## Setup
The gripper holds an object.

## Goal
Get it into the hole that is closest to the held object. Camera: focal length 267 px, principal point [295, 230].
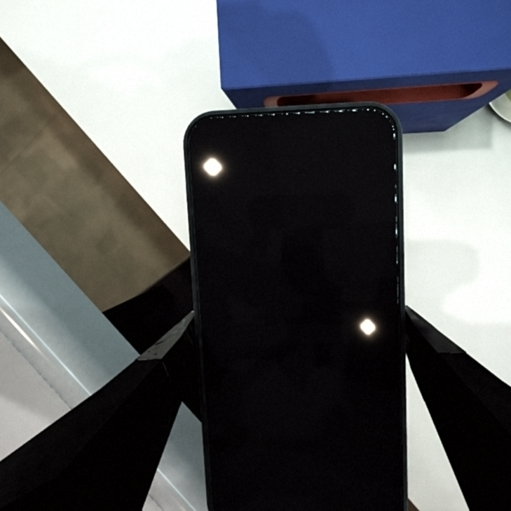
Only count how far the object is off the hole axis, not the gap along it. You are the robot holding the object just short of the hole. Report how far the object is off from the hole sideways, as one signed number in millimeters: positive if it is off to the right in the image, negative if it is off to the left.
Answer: -33 mm

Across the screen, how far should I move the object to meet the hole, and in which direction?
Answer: 33 mm to the right

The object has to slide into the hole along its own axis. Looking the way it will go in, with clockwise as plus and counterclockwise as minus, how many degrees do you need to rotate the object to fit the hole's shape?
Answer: -2°

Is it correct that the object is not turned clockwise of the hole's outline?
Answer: No

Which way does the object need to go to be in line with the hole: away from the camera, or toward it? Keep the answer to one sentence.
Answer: It needs to go away from the camera.

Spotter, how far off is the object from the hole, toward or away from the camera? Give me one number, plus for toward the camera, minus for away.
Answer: +20 mm

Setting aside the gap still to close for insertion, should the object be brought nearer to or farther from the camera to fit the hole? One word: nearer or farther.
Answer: farther
